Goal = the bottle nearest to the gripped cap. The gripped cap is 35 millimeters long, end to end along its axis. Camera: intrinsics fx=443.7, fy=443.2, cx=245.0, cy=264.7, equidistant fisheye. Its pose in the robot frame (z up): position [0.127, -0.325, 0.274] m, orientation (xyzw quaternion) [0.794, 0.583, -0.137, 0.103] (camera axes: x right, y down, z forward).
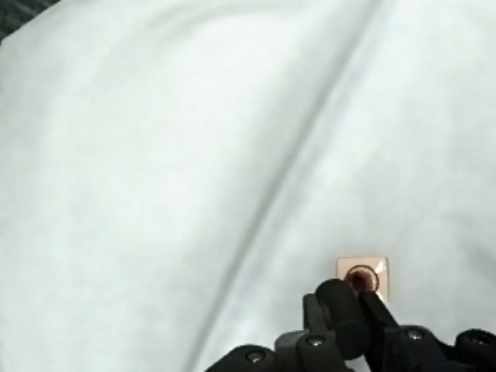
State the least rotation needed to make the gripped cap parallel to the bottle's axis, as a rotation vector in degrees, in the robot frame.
[10, -28, 0]
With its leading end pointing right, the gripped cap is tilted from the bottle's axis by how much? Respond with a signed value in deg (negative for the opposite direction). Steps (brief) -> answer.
Leading end at (333, 296)
30 mm back along its center line: (346, 334)
If it were straight, that would be at (321, 302)
The difference has a component of 24.8 px right
At about 2.79 px/mm, that's 24.8 / 2.79 = 8.9 mm
Its rear end leans asin(8.9 / 30) = 17° that way, so its leading end points left
Final answer: -17
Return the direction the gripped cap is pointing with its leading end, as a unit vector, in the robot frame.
[-0.46, -0.17, -0.87]
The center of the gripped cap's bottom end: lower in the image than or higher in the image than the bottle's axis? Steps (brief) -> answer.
Leading end at (333, 296), bottle at (355, 285)
Gap along the axis ≈ 13.4 mm
Pushed straight on, it lands at (337, 294)
Its miss has a component of 9.0 px toward the bottom of the picture
Scale that way ≈ 2.25 px/mm
Offset = 9.0 / 2.25 = 4.0 mm
Final answer: lower
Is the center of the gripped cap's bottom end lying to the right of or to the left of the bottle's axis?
left
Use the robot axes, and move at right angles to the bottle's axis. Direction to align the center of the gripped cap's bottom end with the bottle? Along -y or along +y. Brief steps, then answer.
Move right ≈ 7.9 mm, along [0.30, 0.95, 0.00]
Move toward the bottom of the picture ≈ -4.0 mm, along [0.95, -0.30, 0.00]
y: 7.9 × 0.95 + -4.0 × -0.3 = 8.7 mm
Final answer: +y
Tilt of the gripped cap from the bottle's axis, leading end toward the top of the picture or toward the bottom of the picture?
up
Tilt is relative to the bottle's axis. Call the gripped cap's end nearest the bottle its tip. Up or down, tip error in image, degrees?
Up 23°
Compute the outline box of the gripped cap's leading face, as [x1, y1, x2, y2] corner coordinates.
[313, 278, 353, 314]
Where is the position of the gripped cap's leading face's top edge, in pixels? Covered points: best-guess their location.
(335, 278)
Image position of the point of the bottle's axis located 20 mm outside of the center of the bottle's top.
(350, 288)
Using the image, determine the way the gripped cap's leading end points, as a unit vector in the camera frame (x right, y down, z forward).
[0.01, -0.39, 0.92]
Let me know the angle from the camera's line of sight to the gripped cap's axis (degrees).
29°
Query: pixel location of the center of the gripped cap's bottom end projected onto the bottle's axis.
(352, 287)
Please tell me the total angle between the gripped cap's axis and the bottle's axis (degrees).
29°
